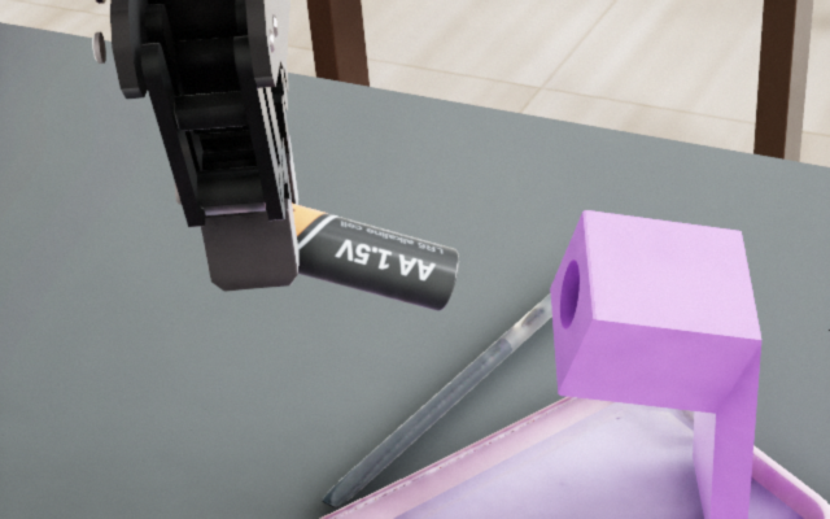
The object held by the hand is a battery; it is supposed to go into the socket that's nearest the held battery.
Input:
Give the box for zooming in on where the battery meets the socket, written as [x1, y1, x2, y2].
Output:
[260, 99, 680, 519]
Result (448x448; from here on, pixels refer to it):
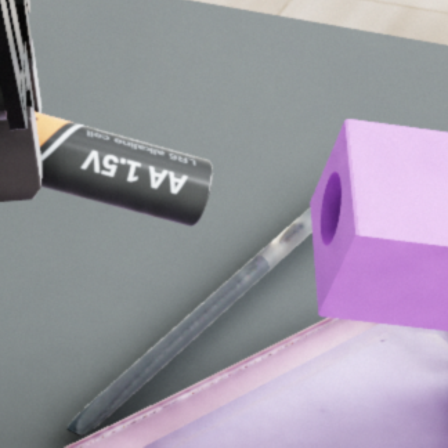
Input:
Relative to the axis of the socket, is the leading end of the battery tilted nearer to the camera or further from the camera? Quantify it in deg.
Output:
further, 6°
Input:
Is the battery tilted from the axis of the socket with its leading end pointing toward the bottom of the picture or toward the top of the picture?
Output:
down
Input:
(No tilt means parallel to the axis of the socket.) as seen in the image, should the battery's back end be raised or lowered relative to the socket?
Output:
it should be lowered.
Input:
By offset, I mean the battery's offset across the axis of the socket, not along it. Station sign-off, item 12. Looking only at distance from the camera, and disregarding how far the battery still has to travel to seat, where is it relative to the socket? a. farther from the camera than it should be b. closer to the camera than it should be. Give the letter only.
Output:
a
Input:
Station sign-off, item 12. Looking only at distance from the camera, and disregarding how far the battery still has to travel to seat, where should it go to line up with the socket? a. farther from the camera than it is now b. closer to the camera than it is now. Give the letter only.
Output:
b
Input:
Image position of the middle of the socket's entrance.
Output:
(330, 208)
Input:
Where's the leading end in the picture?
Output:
(202, 194)
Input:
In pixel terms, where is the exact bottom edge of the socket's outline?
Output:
(326, 245)
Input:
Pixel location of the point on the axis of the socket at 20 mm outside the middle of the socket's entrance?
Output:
(234, 196)
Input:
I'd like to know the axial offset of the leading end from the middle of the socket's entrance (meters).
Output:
0.0255 m
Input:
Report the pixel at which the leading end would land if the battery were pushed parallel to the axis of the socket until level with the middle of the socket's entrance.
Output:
(322, 209)
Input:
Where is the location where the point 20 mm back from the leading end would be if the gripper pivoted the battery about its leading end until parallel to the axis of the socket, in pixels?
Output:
(106, 181)
